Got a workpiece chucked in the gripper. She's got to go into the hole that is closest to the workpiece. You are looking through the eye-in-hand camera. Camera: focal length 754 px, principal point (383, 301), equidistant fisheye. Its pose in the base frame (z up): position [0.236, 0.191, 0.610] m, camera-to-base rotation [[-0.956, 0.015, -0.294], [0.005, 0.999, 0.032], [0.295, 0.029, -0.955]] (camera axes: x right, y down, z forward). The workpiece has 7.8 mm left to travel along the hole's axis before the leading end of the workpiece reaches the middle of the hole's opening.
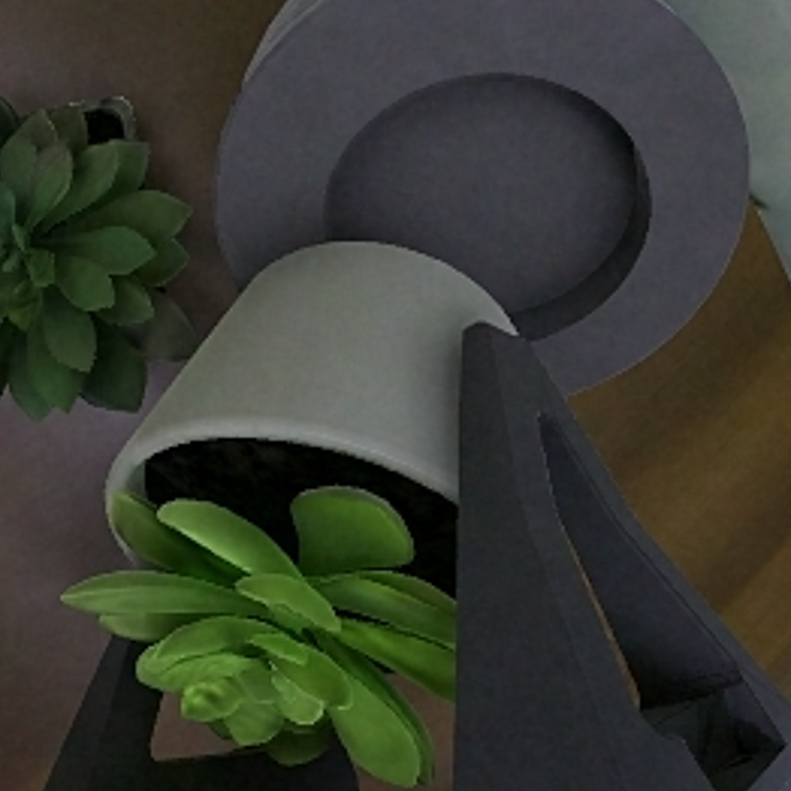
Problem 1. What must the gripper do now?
Tilt the workpiece's tail end 10° to the right and 3° away from the viewer, pivoting on its leading end. Move the workpiece 23 mm to the right and 25 mm toward the viewer. Then push it straight in.
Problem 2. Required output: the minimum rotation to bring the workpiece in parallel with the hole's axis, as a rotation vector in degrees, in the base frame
[0, -8, 7]
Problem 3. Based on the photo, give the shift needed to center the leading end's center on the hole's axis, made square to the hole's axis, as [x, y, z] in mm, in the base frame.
[-15.1, -21.1, 22.4]
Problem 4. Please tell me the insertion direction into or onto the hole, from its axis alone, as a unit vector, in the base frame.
[-0.24, -0.62, -0.75]
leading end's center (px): (376, 361)
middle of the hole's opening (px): (489, 228)
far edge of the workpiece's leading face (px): (387, 457)
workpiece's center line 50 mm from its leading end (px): (313, 574)
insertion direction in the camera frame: [0.01, -0.64, 0.76]
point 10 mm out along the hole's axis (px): (495, 260)
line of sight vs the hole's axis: 35°
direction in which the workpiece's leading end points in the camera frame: [0.19, -0.61, 0.77]
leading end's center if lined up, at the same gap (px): (494, 253)
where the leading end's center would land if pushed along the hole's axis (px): (377, 335)
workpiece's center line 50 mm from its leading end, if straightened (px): (371, 585)
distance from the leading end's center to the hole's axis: 34 mm
